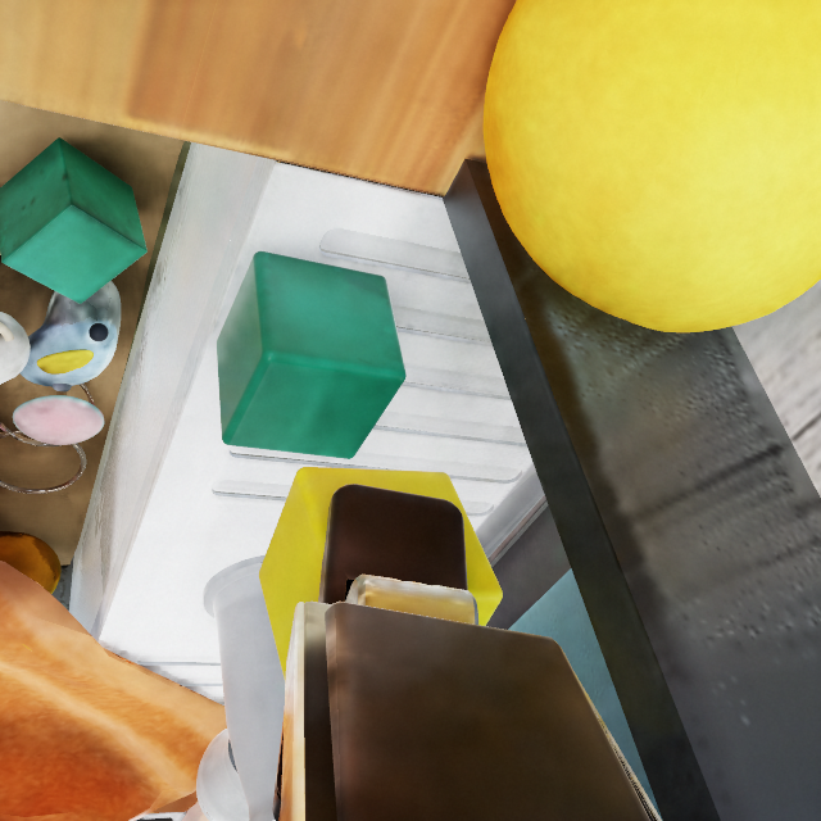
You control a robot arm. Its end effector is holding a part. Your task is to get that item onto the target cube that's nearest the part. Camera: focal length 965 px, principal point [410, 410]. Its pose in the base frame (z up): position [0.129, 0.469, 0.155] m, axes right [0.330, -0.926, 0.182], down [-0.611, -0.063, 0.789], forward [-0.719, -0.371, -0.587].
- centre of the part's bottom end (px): [351, 521]
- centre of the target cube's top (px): [314, 414]
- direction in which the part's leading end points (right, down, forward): [-0.30, -0.67, 0.68]
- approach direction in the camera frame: [-0.18, -0.79, 0.59]
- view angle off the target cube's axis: 53 deg
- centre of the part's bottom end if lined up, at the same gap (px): [331, 523]
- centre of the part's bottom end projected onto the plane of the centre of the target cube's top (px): [332, 412]
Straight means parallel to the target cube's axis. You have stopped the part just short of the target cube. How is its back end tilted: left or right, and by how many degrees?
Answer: Right, 7°
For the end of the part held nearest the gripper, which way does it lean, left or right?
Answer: right
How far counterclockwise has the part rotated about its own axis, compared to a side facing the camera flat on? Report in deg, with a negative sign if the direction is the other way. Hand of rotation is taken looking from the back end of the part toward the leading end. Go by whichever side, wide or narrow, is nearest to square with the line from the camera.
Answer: -30
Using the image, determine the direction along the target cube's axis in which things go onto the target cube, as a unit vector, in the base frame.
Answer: [0.00, 0.00, -1.00]
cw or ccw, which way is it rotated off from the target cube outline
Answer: ccw
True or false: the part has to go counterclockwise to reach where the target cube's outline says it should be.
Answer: False.
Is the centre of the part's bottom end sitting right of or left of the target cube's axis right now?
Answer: right
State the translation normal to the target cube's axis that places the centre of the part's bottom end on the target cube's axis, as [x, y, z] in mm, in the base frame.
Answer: [-1.0, 3.6, 0.0]
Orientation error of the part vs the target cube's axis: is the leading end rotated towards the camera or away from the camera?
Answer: away
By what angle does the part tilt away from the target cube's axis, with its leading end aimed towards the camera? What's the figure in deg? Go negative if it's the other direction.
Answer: -9
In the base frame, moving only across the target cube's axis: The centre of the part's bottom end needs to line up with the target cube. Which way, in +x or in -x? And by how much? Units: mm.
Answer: -x, 1.0 mm
